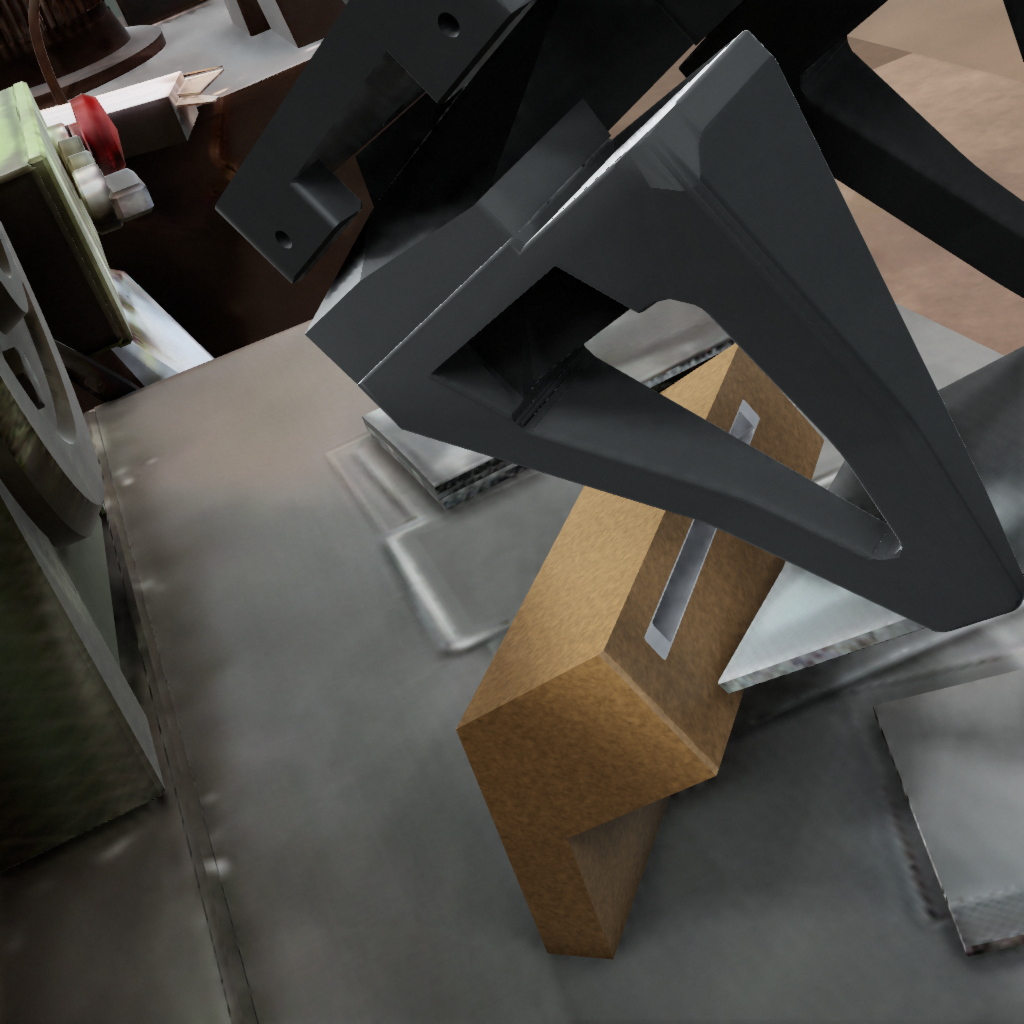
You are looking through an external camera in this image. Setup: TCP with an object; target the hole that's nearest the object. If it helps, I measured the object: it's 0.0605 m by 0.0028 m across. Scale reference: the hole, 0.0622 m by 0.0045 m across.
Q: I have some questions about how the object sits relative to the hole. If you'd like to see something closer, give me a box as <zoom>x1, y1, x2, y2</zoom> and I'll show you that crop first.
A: <zoom>394, 290, 1024, 920</zoom>
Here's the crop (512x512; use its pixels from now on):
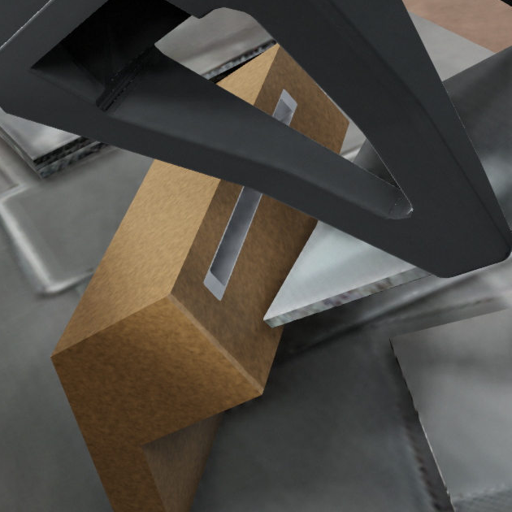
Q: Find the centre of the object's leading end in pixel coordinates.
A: x=330, y=213
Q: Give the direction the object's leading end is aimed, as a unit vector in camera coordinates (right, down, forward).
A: [-0.48, 0.30, 0.82]
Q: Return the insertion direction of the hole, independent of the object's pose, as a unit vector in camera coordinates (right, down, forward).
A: [-0.66, 0.43, 0.62]
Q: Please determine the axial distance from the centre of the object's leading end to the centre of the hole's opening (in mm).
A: 10 mm
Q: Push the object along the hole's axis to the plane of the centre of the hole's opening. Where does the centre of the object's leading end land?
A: x=293, y=232
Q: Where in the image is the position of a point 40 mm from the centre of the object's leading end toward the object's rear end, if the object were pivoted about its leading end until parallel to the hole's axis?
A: x=502, y=124
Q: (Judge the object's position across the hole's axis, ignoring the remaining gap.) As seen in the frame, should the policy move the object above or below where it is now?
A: Above
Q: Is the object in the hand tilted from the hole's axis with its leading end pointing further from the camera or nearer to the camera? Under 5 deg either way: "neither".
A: Further
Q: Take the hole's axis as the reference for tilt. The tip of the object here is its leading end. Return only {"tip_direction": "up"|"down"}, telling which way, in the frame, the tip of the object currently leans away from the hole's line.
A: {"tip_direction": "up"}
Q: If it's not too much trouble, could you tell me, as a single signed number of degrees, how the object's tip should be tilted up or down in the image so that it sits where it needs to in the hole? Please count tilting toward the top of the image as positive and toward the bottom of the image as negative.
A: -2°
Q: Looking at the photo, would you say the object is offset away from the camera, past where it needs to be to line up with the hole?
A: Yes
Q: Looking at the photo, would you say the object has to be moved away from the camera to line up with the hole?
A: No
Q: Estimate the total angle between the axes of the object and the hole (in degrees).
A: 17 deg
